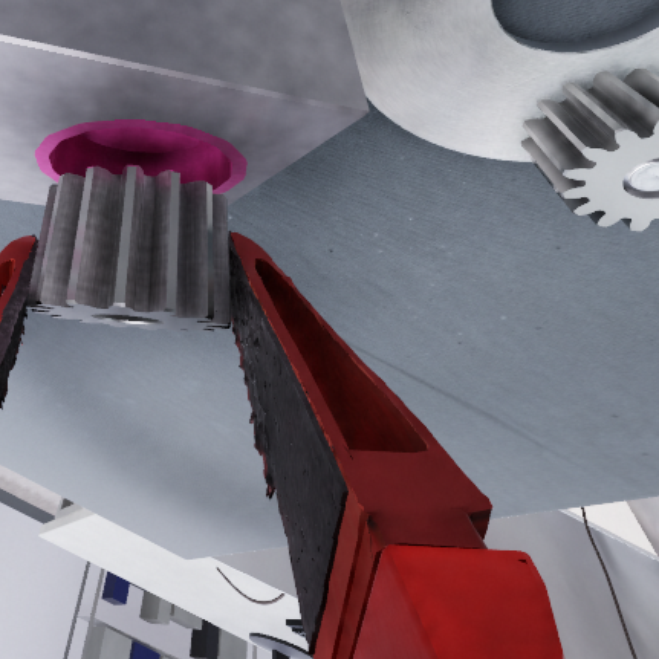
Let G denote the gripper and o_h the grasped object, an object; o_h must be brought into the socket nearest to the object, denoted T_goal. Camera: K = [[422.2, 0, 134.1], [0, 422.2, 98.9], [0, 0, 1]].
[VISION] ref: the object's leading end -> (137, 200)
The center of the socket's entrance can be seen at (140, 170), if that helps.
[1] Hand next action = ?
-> It's lined up and straight, so push it straight in.
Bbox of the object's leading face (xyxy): [50, 164, 226, 226]
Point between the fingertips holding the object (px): (134, 237)
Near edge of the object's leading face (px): (140, 164)
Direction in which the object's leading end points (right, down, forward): [0.08, -0.84, 0.54]
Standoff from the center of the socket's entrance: 7.9 mm
